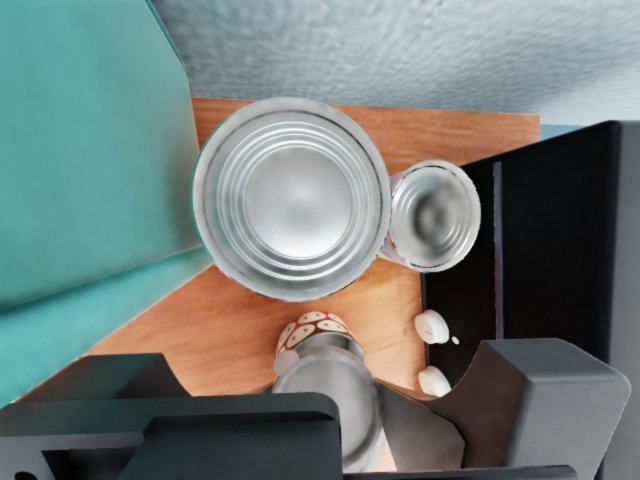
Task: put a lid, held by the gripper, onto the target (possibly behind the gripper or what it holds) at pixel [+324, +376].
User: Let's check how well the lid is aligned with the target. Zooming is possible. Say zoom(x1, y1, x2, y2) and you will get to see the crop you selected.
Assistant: zoom(200, 260, 420, 480)
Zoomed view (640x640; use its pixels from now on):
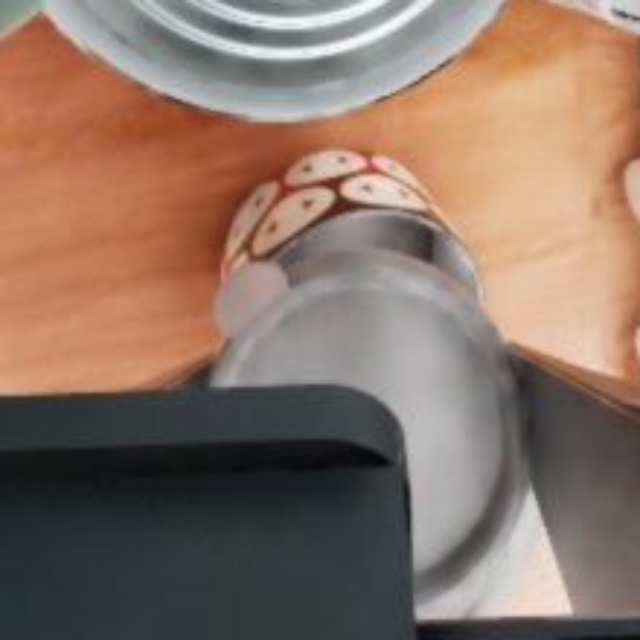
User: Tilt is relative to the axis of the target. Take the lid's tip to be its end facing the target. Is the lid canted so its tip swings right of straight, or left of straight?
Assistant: Right
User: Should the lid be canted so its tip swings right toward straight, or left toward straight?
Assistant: Left
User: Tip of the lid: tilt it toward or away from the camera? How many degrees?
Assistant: Toward, 14°
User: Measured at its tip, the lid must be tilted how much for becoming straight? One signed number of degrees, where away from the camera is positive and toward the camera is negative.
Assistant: -14°
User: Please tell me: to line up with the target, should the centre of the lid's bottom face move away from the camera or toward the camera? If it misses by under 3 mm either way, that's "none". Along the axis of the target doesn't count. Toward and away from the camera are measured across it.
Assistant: toward
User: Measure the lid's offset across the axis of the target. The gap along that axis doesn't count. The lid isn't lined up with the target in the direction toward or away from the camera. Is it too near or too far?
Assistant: Too far
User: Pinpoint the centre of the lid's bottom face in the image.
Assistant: (363,410)
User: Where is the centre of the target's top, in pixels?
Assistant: (362,338)
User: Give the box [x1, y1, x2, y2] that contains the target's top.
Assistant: [223, 208, 487, 466]
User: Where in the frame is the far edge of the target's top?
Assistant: (398,450)
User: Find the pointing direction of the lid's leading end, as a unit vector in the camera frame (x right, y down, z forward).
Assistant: [0.01, 0.09, 1.00]
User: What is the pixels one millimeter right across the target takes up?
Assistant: 4.4
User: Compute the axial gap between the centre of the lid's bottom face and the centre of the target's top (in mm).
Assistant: 11.0
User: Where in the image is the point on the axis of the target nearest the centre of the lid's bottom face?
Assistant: (376,377)
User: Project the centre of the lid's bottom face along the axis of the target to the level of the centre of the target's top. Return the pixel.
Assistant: (351,368)
